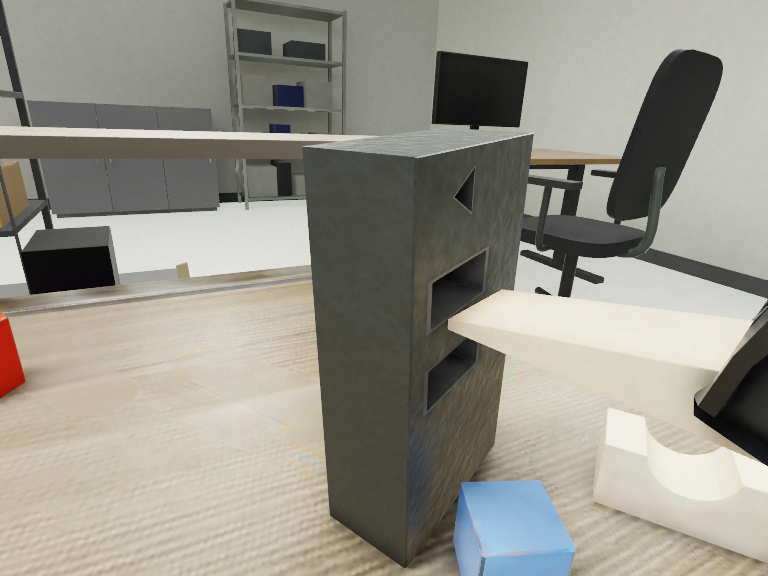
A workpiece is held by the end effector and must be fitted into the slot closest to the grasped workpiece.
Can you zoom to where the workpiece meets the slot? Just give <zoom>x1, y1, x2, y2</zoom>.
<zoom>340, 90, 760, 510</zoom>
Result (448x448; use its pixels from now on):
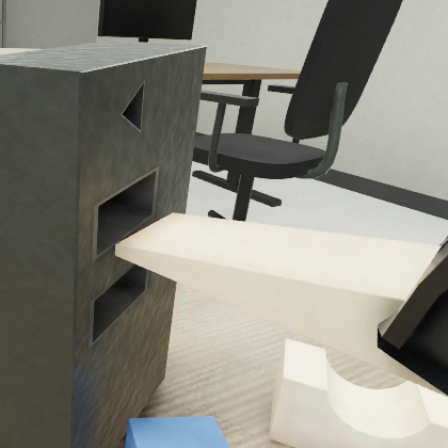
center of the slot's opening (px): [128, 210]
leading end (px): [144, 232]
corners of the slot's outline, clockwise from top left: [98, 205], [156, 170], [151, 214], [96, 256]
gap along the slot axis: 5 mm
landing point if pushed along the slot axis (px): [128, 227]
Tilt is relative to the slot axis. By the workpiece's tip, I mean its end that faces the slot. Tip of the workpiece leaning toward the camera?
No
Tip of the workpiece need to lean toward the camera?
Yes
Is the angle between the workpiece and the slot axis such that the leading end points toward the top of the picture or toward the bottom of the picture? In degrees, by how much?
down, 2°
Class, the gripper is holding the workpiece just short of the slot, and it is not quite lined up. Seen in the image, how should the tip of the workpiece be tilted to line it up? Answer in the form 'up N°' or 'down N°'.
up 2°
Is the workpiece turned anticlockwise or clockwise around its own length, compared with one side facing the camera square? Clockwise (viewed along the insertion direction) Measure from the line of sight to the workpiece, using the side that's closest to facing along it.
anticlockwise
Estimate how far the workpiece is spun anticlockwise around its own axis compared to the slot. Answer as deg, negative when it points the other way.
-1
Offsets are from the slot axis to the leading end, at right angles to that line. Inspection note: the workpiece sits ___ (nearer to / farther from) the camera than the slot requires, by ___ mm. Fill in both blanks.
Farther from, 3 mm
